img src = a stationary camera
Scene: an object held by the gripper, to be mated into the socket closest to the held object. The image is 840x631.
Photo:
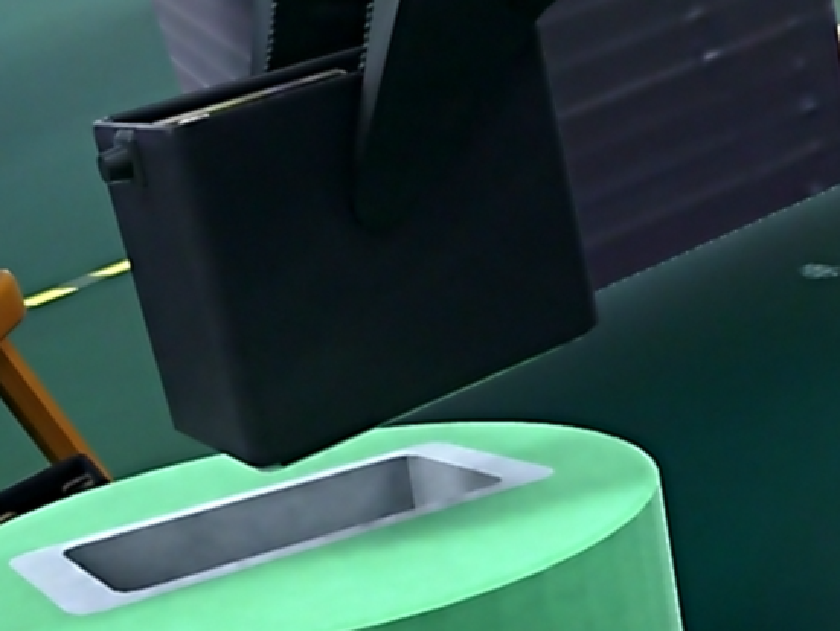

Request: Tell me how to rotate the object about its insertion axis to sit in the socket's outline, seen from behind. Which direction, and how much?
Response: Clockwise, 3 degrees
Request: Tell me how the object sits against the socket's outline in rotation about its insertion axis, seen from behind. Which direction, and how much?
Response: Counterclockwise, 3 degrees
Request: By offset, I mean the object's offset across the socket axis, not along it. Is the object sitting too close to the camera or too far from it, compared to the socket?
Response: Too close
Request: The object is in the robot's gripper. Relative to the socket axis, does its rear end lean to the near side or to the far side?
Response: near side
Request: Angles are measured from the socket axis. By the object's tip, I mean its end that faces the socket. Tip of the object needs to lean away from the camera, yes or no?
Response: No
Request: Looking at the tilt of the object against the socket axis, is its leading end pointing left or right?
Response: right
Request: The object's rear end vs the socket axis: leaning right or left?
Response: left
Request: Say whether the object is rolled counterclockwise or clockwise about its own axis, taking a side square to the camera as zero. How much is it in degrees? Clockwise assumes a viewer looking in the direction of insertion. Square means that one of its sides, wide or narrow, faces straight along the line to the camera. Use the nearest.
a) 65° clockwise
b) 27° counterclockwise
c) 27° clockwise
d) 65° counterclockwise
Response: b
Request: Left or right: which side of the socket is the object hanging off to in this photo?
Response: right
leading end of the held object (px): [391, 383]
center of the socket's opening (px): [283, 515]
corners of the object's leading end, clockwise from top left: [169, 436], [491, 305], [610, 330], [262, 483]
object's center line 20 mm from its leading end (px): [354, 230]
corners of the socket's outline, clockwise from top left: [56, 551], [408, 453], [510, 480], [121, 596]
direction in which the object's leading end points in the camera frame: [0.22, 0.95, 0.22]
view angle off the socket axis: 76°
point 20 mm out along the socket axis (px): [257, 362]
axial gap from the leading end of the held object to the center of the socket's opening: 15.4 mm
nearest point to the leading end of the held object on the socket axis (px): [263, 397]
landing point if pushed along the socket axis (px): [410, 504]
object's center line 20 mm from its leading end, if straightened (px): [365, 224]
